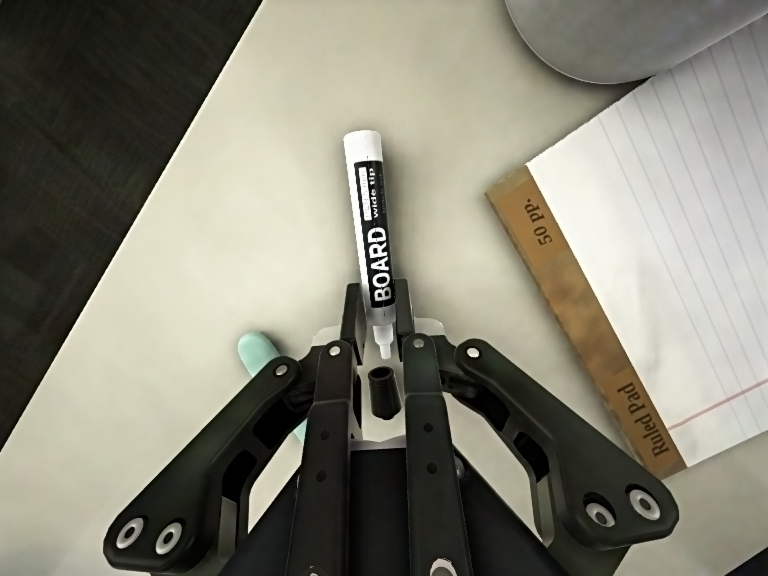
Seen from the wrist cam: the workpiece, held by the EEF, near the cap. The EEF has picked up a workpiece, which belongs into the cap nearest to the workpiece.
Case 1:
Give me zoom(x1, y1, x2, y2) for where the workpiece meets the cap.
zoom(340, 300, 440, 400)
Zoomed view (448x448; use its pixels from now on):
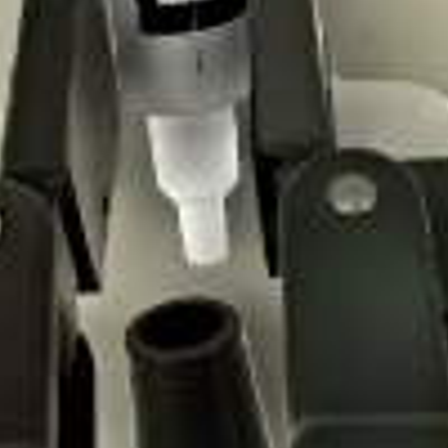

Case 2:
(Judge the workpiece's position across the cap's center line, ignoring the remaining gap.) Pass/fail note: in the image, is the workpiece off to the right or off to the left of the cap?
Off to the right

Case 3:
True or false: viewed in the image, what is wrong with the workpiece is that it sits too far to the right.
True

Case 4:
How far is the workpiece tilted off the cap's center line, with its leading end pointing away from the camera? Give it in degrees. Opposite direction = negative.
5

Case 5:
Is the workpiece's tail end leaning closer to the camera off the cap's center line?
yes

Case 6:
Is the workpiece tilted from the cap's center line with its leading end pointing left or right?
left

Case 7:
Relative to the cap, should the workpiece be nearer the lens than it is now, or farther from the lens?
Nearer
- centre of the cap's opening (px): [182, 326]
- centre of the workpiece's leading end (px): [207, 260]
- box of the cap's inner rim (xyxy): [139, 304, 223, 351]
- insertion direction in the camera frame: [0.15, 0.97, 0.20]
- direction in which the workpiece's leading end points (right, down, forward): [0.10, 0.95, 0.28]
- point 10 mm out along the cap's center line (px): [169, 255]
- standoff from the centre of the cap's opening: 7 mm
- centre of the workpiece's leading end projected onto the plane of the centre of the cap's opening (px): [215, 308]
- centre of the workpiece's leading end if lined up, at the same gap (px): [173, 278]
